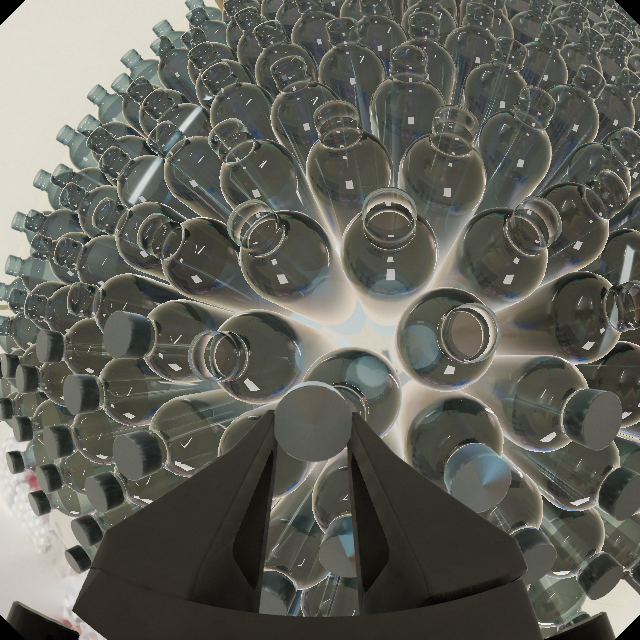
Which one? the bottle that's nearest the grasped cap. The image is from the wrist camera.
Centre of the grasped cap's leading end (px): (313, 415)
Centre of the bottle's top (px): (334, 417)
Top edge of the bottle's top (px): (334, 388)
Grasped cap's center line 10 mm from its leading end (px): (313, 421)
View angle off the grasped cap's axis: 12 degrees
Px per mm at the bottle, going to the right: 2.4
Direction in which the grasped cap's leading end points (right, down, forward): [-0.02, 0.12, 0.99]
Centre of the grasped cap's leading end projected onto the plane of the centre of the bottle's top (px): (316, 412)

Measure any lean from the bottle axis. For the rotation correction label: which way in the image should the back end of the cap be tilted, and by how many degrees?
Left, 13°

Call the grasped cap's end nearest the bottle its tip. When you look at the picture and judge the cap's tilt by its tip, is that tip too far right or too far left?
The tip is too far left.

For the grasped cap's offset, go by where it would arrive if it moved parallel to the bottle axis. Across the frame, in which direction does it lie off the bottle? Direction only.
left

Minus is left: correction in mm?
7.3 mm

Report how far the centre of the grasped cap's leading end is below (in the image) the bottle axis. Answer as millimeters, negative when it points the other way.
-2.0

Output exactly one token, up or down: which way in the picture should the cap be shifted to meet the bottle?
down
